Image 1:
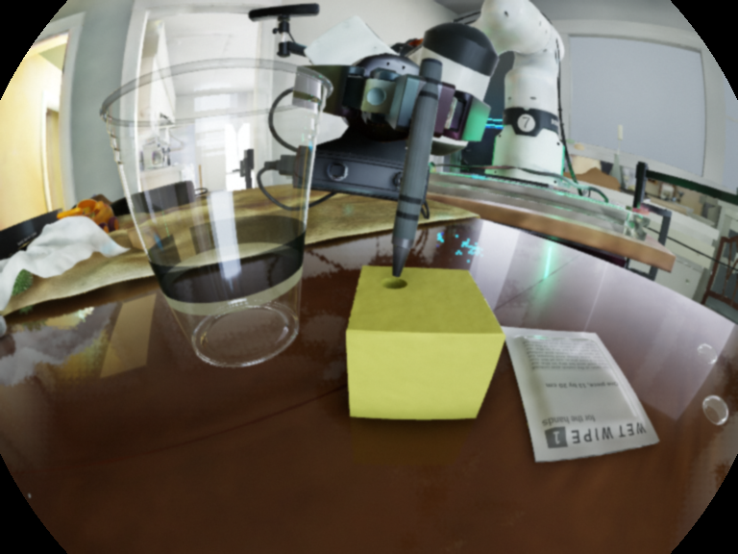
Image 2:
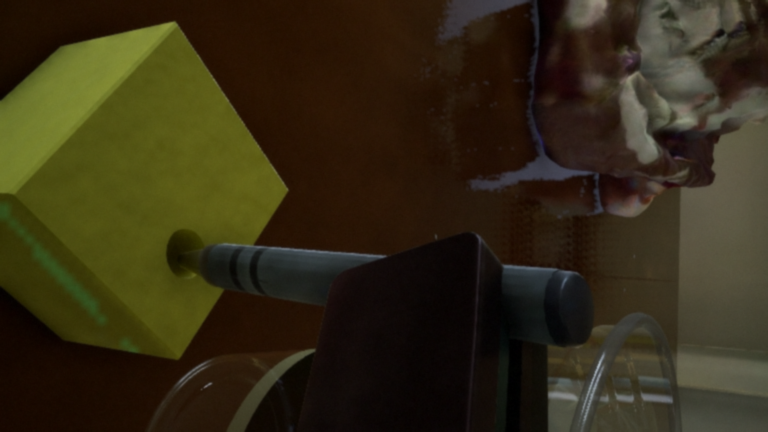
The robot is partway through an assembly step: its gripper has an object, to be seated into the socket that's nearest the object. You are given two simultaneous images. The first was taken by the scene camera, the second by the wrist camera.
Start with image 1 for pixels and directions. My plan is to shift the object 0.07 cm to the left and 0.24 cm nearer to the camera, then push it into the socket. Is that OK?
No. Tilt the object's tail end 8 deg to the left and 9 deg nearer to the camera, pivoting on its leading end. Then make that move, and push it straight in.
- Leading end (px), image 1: (395, 276)
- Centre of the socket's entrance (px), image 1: (393, 283)
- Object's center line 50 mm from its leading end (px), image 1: (421, 138)
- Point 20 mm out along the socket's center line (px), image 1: (396, 228)
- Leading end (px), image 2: (182, 260)
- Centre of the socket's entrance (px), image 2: (186, 253)
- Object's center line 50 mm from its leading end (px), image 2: (370, 280)
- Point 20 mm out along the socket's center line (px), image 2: (264, 257)
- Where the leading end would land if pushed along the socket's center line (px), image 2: (177, 259)
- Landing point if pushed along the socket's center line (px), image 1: (395, 280)
